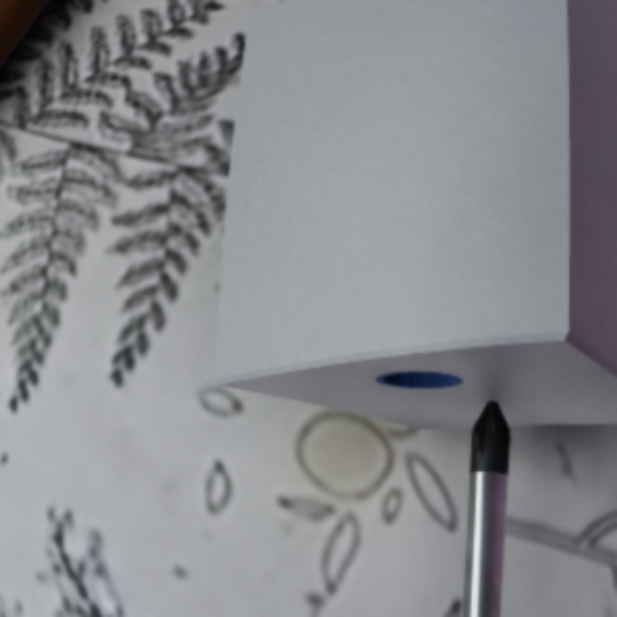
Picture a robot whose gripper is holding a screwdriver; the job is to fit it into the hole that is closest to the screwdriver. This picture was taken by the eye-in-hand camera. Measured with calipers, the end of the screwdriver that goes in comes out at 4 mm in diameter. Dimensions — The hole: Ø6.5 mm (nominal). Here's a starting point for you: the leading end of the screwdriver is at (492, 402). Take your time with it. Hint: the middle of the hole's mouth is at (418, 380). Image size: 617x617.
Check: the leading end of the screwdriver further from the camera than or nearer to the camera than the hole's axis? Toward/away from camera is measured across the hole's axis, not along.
Further
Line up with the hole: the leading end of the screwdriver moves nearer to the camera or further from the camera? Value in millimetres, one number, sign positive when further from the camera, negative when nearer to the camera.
-8.9
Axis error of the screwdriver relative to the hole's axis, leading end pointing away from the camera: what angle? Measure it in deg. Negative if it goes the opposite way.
4
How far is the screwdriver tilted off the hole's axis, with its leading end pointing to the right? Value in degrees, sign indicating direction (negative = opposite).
1
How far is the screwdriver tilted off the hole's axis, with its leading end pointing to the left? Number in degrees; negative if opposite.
-1
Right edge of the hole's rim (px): (454, 381)
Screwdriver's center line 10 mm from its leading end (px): (487, 496)
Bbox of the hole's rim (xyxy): [383, 372, 454, 387]
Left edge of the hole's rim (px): (383, 379)
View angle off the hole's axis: 78°
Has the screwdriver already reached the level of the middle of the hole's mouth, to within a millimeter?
Yes
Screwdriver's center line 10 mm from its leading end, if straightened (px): (489, 497)
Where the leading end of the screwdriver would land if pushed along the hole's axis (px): (492, 399)
